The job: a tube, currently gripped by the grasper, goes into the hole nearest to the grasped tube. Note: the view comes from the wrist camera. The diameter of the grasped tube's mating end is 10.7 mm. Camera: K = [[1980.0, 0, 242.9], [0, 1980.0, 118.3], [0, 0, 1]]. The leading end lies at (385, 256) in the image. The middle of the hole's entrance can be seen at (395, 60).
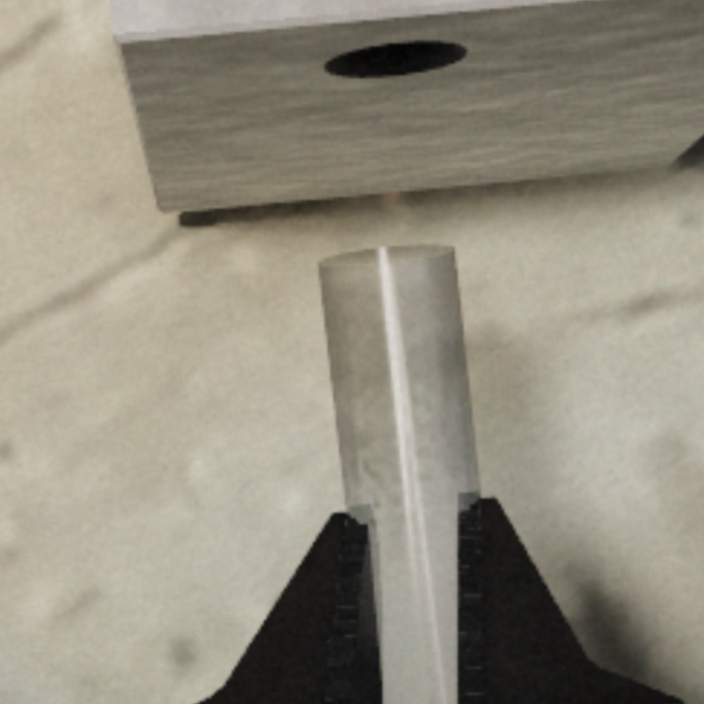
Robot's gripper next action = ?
Shift the tube 2 mm to the right and 2 mm toward the viewer. Then push it straight in.
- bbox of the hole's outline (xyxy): [323, 41, 468, 77]
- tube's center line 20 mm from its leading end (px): (414, 516)
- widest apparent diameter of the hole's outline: 146 px
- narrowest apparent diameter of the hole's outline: 33 px
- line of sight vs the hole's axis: 77 deg
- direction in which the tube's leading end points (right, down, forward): [-0.10, -0.97, 0.20]
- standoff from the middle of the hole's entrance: 15 mm
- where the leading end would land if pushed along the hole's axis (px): (365, 68)
